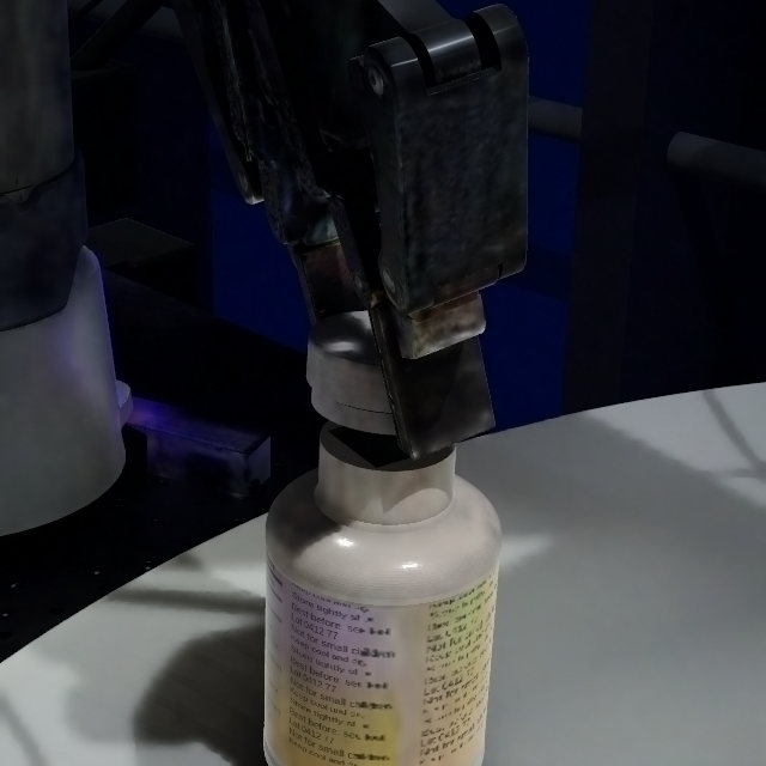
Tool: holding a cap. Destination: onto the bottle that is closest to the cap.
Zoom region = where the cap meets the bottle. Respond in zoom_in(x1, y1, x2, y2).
zoom_in(290, 300, 540, 550)
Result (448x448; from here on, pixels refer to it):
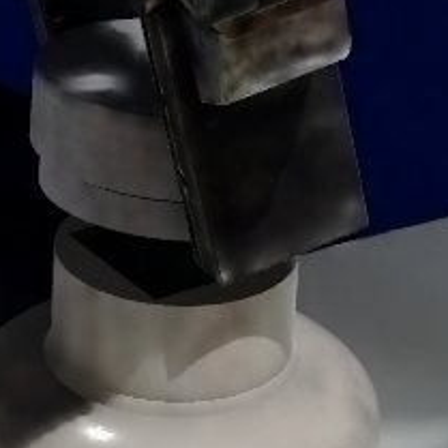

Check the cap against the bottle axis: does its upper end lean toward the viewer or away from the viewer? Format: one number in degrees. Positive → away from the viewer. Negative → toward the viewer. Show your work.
If it were straight, the cap would be seen about 63° from end-on
It's seen about 68° from end-on
Its upper end leans 68 - 63 = 5° away from the viewer, so its lower end points toward the viewer
So: 5

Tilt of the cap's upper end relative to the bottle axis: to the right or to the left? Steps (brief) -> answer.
Lower end at (178, 185)
10 mm back along its center line: (183, 113)
If it were straight, that would be at (181, 116)
The difference has a component of 2.6 px to the right
At about 7.76 px/mm, that's 2.6 / 7.76 = 0.3 mm
Its upper end leans asin(0.3 / 10) = 2° that way, so its lower end points to the left
So: right

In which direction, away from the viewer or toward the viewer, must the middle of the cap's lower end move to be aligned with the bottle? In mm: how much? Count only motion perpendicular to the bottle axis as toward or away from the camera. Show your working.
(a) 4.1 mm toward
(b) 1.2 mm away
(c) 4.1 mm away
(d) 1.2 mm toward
Lower end at (178, 185), bottle at (176, 245)
Gap along the axis ≈ 6.7 mm
Pushed straight on, it lands at (175, 230)
Its miss has a component of 14.8 px away from the viewer
Scale that way ≈ 3.62 px/mm
Offset = 14.8 / 3.62 = 4.1 mm
So: a
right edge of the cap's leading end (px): (316, 196)
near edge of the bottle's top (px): (174, 306)
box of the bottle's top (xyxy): [54, 189, 297, 305]
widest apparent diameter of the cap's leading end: 279 px
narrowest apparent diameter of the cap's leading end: 105 px
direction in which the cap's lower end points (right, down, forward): [-0.07, 0.93, 0.37]
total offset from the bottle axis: 4.1 mm
